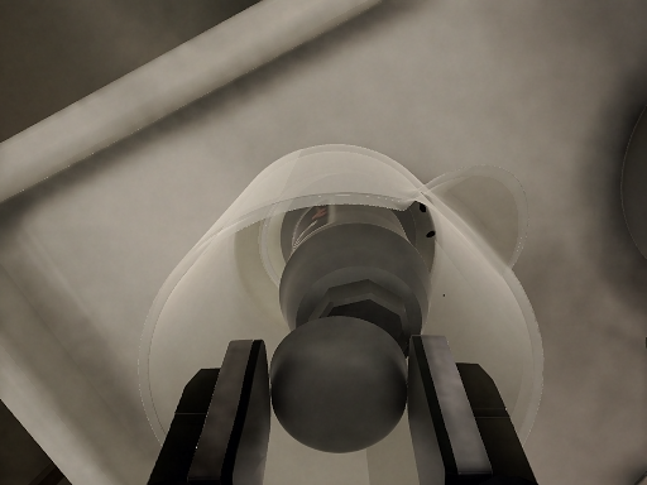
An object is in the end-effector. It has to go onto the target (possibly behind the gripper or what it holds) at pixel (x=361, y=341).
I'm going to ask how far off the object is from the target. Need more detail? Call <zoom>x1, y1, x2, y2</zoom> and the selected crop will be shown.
<zoom>260, 200, 510, 450</zoom>
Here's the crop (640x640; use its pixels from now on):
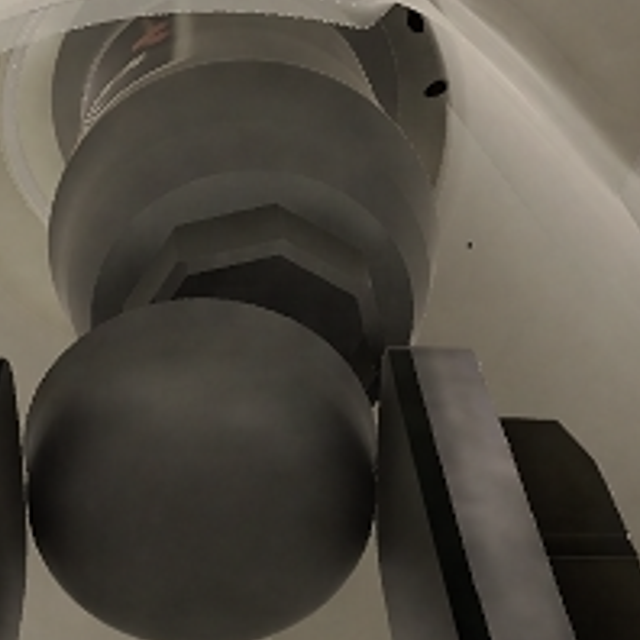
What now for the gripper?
Tilt the object's tail end 3° towards the camera, pivoting on its leading end. Shift the object 5.6 mm right and 4.3 mm towards the camera. Then slide it straight on.
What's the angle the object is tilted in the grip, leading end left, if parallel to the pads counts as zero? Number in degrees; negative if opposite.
0
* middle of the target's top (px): (257, 362)
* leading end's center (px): (200, 451)
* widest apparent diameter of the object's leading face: 353 px
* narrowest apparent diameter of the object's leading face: 292 px
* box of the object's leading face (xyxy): [24, 298, 377, 591]
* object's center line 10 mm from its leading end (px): (201, 529)
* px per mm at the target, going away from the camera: 10.0
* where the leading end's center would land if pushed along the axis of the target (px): (197, 410)
